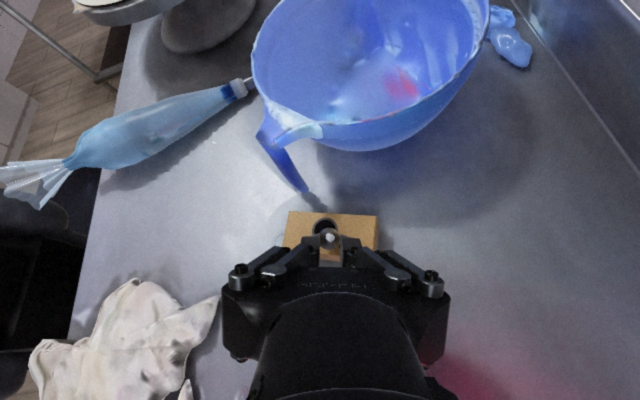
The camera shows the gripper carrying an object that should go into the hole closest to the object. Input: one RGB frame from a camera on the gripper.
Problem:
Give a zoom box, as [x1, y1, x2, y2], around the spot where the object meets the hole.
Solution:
[290, 200, 390, 300]
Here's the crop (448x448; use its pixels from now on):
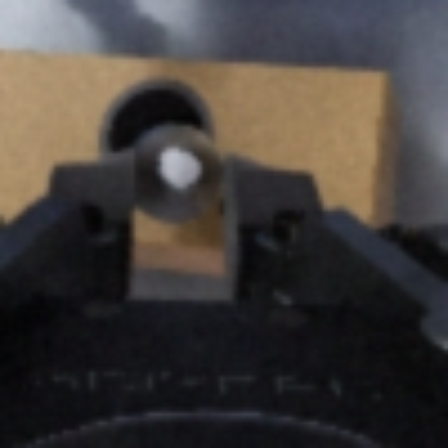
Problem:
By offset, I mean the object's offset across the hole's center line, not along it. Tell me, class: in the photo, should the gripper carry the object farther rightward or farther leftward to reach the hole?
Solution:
It should carry it farther leftward.
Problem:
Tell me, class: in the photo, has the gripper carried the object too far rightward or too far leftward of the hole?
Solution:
It has carried it too far rightward.
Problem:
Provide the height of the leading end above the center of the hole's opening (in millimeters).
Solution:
12.3 mm
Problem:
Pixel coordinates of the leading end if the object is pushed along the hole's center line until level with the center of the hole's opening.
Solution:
[189, 189]
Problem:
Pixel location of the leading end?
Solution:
[173, 173]
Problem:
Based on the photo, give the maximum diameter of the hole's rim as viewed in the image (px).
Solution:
98 px
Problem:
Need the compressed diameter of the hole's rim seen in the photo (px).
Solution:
91 px
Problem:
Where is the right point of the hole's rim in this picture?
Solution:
[203, 131]
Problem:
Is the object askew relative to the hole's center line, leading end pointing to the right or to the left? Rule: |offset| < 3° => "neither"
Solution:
left
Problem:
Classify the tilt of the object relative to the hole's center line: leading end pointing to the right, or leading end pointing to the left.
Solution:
left
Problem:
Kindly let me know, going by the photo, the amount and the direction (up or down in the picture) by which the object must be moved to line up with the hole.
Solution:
Up, 11.5 mm
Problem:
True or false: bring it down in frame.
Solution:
False
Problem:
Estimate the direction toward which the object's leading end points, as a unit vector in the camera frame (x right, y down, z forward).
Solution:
[-0.01, 0.16, 0.99]
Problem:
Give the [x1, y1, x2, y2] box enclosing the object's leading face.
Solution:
[124, 123, 222, 222]
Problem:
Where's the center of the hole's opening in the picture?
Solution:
[155, 135]
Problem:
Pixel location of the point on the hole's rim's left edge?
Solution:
[108, 138]
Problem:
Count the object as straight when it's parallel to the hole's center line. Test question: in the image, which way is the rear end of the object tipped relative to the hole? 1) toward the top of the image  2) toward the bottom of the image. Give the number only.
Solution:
2
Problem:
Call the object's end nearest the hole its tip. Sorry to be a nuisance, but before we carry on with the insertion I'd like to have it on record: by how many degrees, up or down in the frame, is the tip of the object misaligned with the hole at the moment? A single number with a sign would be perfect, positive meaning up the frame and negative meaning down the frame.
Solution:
+13°
